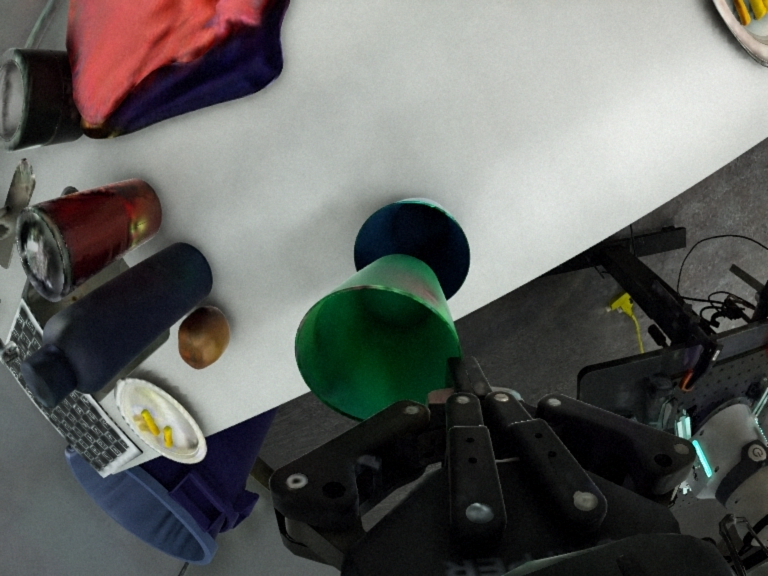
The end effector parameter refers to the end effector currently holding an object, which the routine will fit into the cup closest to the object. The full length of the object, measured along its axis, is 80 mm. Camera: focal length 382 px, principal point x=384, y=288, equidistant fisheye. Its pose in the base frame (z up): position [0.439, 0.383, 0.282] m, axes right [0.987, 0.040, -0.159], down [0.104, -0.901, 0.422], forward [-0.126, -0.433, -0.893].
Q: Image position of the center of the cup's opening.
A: x=411, y=258

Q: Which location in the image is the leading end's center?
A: x=399, y=292

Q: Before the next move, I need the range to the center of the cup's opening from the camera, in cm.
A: 25.6 cm

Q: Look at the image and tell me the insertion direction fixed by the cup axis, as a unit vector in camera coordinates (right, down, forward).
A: [0.16, -0.42, 0.89]

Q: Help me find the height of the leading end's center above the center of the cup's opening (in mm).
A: 20

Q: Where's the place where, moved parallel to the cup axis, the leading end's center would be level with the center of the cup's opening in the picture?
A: x=403, y=279

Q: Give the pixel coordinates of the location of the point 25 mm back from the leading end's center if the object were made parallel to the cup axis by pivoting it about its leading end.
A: x=394, y=310

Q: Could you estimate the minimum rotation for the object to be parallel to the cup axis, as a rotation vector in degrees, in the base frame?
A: [1, 0, 0]

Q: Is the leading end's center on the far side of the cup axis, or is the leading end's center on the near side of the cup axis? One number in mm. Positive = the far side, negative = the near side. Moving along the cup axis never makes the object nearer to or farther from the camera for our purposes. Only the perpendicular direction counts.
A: +16

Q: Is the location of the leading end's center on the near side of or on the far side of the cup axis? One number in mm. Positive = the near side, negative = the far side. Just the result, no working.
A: -16

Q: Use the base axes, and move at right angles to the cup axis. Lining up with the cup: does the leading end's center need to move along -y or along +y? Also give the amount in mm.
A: 16 mm +y

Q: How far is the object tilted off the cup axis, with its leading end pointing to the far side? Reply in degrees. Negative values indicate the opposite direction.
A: +1

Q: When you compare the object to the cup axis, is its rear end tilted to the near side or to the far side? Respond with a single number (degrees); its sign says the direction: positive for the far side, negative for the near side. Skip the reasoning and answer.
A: -1

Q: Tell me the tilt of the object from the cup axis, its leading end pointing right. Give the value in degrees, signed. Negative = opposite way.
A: 0

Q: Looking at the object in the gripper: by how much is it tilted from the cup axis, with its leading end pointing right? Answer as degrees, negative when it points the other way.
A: 0

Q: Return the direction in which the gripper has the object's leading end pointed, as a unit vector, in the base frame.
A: [0.00, -0.01, -1.00]
